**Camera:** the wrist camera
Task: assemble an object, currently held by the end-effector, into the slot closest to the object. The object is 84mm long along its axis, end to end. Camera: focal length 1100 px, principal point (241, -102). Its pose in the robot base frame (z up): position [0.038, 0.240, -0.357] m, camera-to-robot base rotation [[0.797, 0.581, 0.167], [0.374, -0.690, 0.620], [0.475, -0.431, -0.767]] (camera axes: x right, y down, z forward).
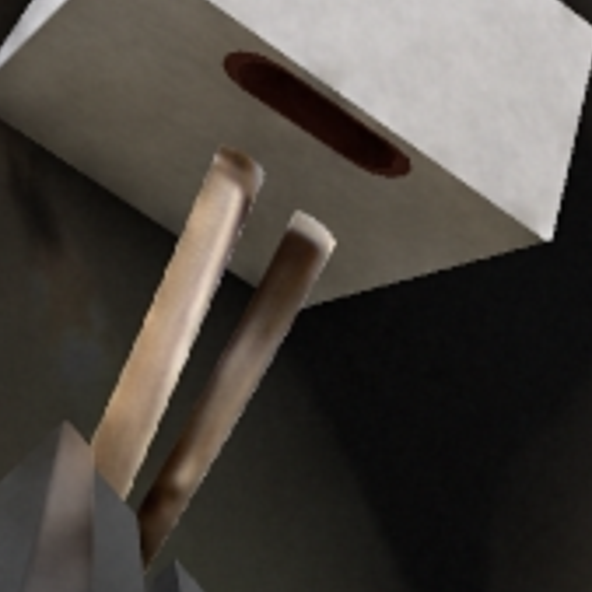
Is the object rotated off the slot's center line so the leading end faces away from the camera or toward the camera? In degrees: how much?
8.6 degrees away
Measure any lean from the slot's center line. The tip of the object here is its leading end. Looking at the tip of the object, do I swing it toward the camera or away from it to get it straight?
Toward
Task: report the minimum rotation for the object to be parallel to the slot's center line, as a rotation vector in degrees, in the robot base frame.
[7, 0, 6]
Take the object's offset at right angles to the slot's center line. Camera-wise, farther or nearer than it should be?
Farther
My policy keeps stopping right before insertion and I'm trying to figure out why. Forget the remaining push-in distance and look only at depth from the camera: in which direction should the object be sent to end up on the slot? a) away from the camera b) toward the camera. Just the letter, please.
b
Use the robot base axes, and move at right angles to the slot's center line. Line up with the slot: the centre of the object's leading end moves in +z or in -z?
+z
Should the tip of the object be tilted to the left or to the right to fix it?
The tip should be tilted to the left.
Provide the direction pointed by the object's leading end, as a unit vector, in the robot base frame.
[0.10, 0.99, -0.12]
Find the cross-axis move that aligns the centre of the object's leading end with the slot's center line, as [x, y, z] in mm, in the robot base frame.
[0.1, 0.0, 2.1]
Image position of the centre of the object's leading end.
(279, 190)
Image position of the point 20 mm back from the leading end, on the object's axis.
(222, 309)
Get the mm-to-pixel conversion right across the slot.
6.9
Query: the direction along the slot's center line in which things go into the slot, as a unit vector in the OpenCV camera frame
[0.37, -0.69, 0.62]
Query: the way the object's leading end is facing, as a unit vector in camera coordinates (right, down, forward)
[0.39, -0.57, 0.72]
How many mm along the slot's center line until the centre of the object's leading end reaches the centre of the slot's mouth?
12.3 mm
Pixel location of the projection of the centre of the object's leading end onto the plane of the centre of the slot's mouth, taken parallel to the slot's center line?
(308, 120)
